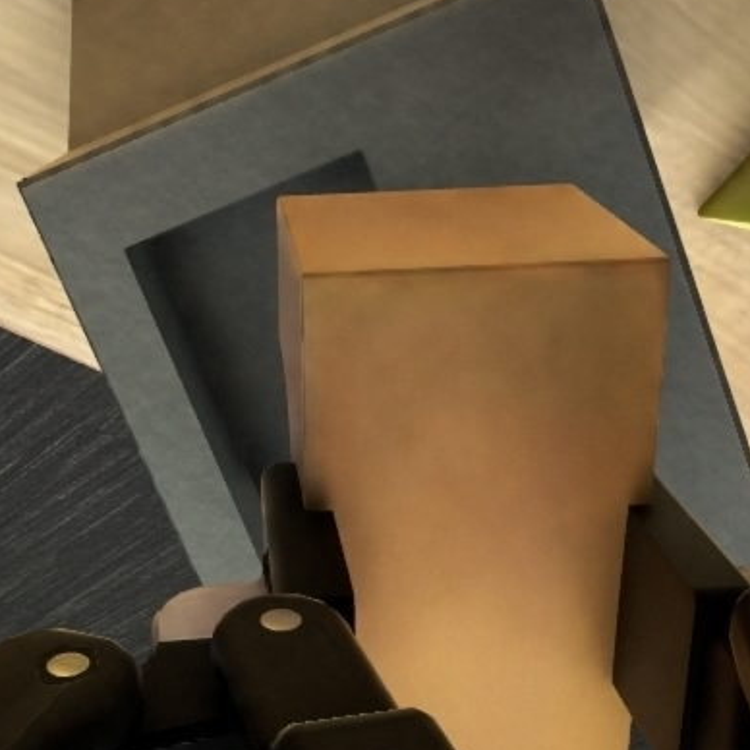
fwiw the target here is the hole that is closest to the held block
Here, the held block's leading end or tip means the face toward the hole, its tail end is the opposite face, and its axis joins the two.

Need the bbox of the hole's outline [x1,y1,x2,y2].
[121, 148, 533, 672]

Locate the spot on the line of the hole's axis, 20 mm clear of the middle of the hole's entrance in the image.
(333, 466)

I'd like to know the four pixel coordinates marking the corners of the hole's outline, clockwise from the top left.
(121, 248), (361, 148), (533, 594), (309, 672)

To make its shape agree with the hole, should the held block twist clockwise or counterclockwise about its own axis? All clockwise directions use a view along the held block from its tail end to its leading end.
Counterclockwise

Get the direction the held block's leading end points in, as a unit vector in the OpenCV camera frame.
[-0.04, -0.38, 0.92]

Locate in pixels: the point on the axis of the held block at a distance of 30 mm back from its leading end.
(458, 564)

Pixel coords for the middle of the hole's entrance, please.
(333, 426)

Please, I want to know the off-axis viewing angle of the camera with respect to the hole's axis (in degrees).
17 degrees

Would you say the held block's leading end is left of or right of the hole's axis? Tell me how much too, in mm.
Right, 12 mm

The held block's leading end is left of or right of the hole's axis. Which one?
Right

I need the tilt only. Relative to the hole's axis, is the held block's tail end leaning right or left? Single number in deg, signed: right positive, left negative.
5

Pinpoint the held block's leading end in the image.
(417, 463)

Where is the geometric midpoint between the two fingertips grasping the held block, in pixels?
(448, 529)

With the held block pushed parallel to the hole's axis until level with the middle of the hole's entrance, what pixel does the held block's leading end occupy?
(405, 399)

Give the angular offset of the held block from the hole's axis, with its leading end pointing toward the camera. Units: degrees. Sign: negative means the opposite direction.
5

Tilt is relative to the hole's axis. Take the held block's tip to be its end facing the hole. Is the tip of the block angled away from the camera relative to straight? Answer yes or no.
no

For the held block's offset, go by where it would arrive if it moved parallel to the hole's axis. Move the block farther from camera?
Yes

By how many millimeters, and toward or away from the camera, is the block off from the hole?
3 mm toward the camera.

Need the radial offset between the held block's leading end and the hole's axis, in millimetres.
12 mm
